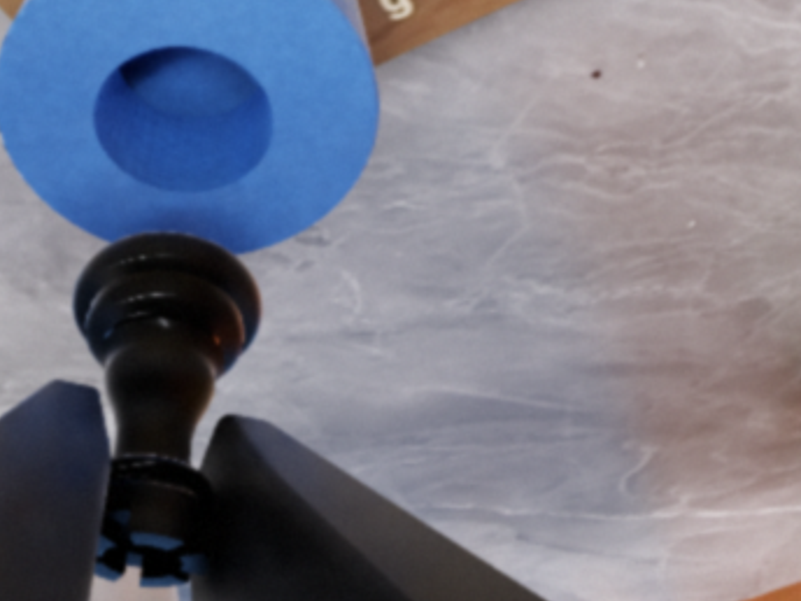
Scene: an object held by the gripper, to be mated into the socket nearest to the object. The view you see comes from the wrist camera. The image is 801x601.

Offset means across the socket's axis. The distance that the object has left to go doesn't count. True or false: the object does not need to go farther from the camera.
True
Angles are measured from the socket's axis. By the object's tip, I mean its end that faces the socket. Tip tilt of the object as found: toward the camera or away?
As found, the tip is tilted 3° away from the camera.
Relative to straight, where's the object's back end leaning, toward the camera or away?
It's leaning toward the camera.
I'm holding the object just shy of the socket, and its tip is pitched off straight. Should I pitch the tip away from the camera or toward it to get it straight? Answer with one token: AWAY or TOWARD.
TOWARD
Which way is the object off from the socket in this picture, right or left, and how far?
Right, 0.7 mm
